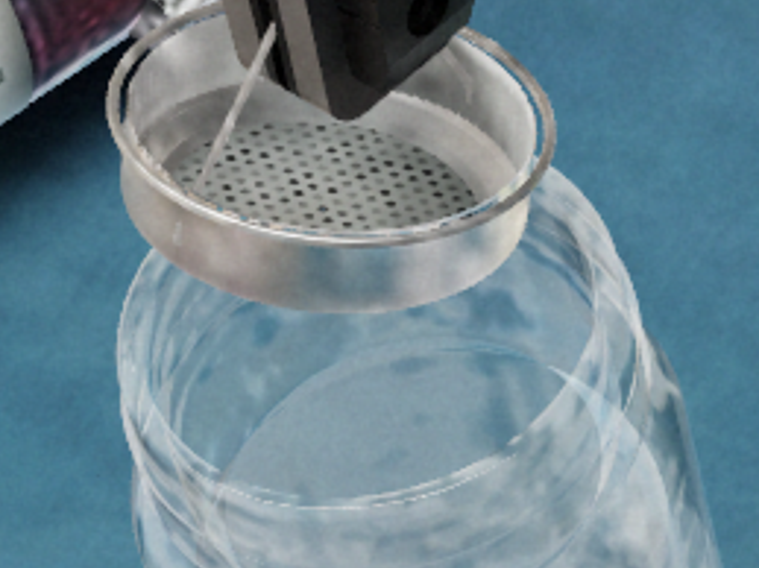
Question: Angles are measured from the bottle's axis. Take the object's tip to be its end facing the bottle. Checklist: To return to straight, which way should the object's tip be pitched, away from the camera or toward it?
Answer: The tip should be pitched 11° away from the camera.
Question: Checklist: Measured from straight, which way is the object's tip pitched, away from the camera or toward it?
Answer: The tip is pitched 11° toward the camera.
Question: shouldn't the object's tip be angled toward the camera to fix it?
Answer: no
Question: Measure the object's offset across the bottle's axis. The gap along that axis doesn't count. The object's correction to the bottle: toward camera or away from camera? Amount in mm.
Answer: Toward camera, 4.6 mm.
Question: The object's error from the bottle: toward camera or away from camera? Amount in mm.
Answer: Away from camera, 4.6 mm.
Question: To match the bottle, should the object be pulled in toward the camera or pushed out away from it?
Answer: Pulled in
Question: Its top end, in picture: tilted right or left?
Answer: right
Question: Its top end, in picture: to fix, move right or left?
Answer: left
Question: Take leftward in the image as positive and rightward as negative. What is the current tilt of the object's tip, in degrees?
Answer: 17°
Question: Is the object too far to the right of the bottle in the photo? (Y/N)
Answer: N
